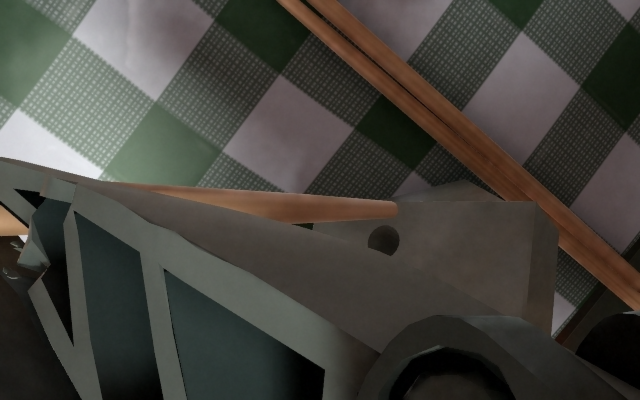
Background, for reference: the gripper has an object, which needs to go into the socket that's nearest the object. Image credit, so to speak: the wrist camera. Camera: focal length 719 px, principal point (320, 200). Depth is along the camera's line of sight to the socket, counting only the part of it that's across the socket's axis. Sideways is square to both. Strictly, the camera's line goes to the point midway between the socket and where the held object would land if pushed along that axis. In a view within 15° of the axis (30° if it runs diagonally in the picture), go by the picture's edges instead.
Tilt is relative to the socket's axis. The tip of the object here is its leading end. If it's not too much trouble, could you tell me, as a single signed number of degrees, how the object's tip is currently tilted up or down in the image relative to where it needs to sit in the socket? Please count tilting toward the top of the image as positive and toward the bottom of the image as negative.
+13°
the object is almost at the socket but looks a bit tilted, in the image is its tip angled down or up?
its tip is angled up.
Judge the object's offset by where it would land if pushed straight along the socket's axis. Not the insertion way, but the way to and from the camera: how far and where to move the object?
3 mm farther from the camera
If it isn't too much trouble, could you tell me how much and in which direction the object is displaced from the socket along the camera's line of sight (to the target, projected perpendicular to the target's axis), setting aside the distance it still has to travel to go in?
3 mm toward the camera
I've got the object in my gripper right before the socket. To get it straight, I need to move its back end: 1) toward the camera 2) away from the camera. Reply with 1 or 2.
2
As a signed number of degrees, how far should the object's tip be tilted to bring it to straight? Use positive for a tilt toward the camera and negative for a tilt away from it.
+14°
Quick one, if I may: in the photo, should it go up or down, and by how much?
Down, 8 mm
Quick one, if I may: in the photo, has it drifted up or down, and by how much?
Up, 8 mm
